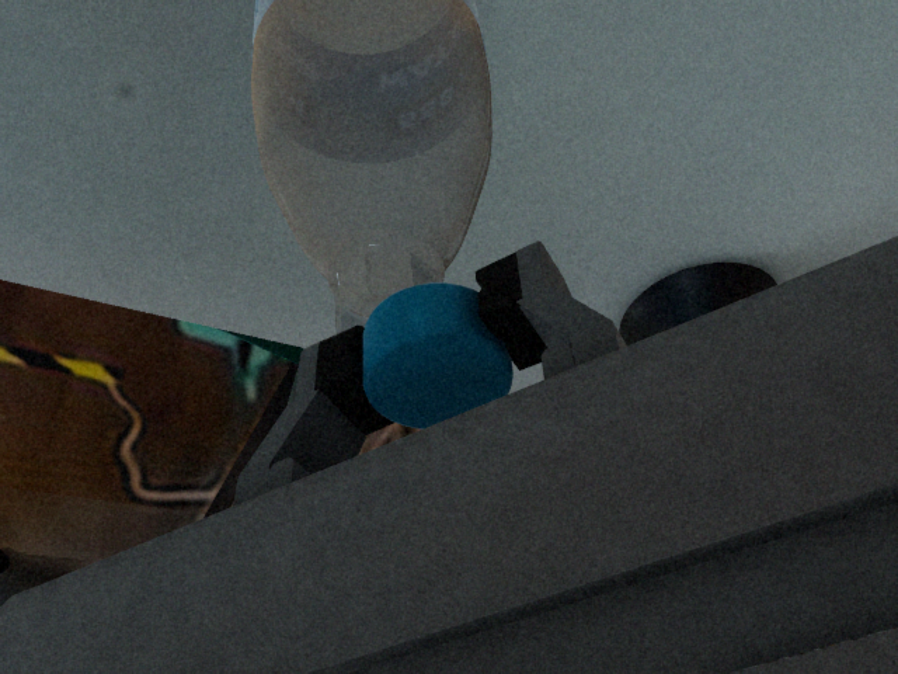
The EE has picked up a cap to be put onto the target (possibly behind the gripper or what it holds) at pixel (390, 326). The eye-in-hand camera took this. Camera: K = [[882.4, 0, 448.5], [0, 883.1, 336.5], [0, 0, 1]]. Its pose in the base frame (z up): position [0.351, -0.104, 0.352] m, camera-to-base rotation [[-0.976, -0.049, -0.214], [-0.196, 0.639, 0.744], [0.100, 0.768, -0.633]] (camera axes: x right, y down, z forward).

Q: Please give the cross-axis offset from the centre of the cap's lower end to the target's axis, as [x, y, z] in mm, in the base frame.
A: [8.7, 4.4, 0.0]
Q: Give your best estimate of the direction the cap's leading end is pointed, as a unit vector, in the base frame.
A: [-0.05, 0.07, -1.00]
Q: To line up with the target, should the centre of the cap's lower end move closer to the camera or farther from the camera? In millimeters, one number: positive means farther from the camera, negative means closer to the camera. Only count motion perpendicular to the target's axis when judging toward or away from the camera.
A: 2.3
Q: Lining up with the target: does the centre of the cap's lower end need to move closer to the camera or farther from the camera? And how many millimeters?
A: 2.3 mm farther
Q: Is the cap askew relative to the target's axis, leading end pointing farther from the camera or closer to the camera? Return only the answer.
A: farther
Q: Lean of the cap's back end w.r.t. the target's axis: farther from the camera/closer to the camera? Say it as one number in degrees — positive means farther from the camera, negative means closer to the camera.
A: -4
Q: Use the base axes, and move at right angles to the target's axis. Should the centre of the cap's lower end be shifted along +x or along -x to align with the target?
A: +x
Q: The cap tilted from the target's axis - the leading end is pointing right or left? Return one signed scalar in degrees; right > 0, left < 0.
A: 2
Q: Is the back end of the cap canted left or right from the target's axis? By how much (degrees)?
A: 2° left
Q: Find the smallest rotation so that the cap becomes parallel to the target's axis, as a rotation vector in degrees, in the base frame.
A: [-4, -3, 0]
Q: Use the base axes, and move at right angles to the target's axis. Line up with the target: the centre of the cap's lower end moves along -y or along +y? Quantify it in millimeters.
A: 4.4 mm +y
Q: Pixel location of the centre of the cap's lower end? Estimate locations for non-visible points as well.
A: (434, 333)
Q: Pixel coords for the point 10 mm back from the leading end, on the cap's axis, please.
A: (437, 367)
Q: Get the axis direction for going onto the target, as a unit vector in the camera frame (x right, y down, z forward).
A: [-0.10, -0.77, 0.63]
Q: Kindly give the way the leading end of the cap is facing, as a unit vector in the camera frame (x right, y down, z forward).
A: [-0.07, -0.72, 0.69]
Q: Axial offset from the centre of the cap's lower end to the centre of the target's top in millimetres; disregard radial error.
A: 5.0 mm
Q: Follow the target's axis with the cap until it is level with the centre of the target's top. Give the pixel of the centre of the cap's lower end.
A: (432, 315)
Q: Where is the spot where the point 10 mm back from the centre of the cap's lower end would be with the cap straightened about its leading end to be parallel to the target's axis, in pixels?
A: (439, 369)
